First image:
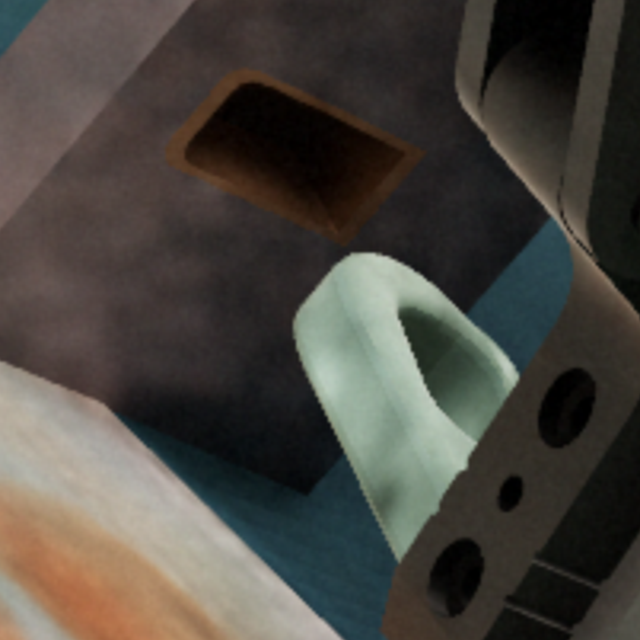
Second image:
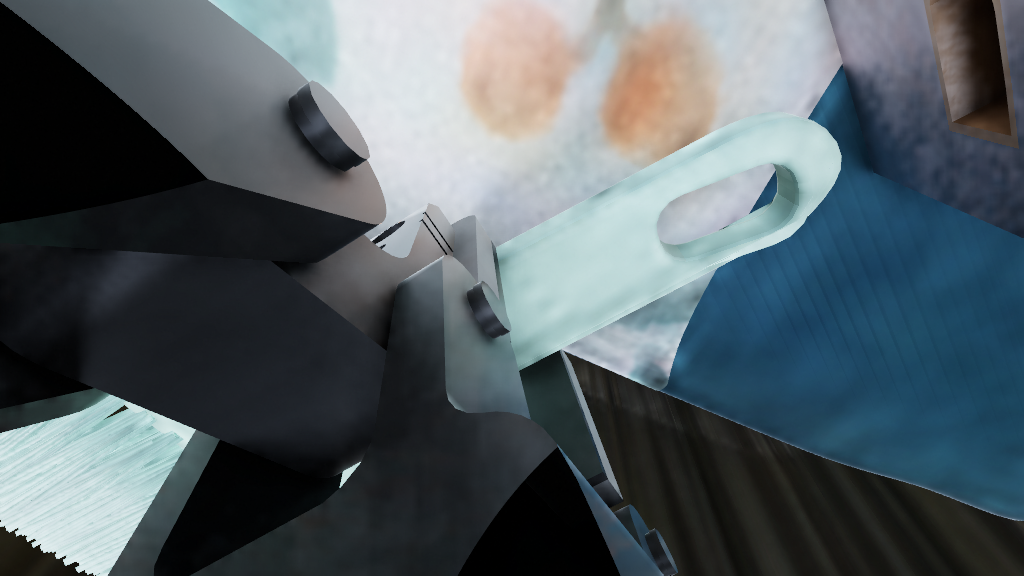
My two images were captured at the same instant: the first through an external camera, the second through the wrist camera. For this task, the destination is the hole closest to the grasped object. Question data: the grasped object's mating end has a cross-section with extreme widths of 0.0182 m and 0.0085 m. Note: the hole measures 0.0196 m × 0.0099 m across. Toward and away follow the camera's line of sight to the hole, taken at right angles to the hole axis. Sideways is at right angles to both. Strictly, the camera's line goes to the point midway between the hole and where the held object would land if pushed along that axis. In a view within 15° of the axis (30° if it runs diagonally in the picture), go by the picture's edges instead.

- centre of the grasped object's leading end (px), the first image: (362, 288)
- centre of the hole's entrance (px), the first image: (292, 154)
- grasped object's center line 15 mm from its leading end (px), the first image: (421, 396)
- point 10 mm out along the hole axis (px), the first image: (331, 226)
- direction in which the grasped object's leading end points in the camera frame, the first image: [-0.31, -0.55, 0.77]
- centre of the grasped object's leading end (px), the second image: (827, 142)
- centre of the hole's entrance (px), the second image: (969, 64)
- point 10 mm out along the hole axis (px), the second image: (887, 109)
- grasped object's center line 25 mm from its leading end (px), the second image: (665, 226)
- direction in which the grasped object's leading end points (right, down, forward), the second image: [0.85, -0.45, -0.27]
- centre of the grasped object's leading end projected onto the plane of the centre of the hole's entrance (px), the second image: (967, 66)
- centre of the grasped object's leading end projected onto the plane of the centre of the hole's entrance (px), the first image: (292, 158)
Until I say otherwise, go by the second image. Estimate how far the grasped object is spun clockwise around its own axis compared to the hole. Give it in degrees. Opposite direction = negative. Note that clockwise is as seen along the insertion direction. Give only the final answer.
-0.6
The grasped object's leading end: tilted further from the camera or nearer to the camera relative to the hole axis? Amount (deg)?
2.6° further
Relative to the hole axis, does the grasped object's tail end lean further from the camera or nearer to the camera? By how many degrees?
2.6° nearer
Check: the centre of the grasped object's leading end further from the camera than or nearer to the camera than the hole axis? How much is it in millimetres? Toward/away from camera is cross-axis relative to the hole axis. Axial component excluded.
0.4 mm further
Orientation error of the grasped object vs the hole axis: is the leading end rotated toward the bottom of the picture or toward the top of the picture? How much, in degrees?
1.3° down
